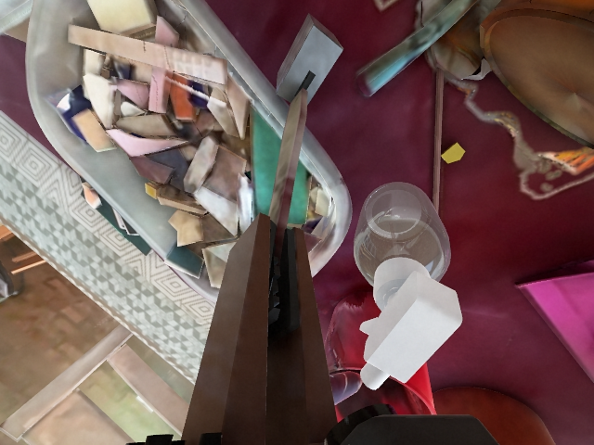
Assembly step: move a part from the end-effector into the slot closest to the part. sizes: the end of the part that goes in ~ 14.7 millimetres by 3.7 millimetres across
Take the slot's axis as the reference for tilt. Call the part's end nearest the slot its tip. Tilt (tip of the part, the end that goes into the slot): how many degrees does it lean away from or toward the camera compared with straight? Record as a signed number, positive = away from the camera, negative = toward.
-10°
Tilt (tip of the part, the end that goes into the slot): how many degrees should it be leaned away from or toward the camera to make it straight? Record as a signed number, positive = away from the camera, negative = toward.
10°
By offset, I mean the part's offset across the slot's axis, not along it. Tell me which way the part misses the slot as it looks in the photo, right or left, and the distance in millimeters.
Left, 4.2 millimeters
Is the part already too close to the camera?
No
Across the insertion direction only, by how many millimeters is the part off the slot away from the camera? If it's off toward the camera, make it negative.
+5.3 mm
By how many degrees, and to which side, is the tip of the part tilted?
9° to the right
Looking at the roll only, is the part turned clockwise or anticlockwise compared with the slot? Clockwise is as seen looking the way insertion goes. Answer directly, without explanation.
clockwise
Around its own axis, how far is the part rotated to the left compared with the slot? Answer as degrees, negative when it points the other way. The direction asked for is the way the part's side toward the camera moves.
-3
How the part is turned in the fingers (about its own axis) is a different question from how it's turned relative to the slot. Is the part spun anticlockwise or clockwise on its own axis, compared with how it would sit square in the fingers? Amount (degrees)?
clockwise, 1°
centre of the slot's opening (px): x=304, y=85
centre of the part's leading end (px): x=298, y=97
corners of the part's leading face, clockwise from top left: x=302, y=87, x=307, y=91, x=295, y=107, x=290, y=103
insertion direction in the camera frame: [-0.03, -0.72, 0.69]
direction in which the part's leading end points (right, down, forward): [0.11, -0.84, 0.53]
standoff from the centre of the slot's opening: 1.3 mm
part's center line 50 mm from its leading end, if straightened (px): x=302, y=140
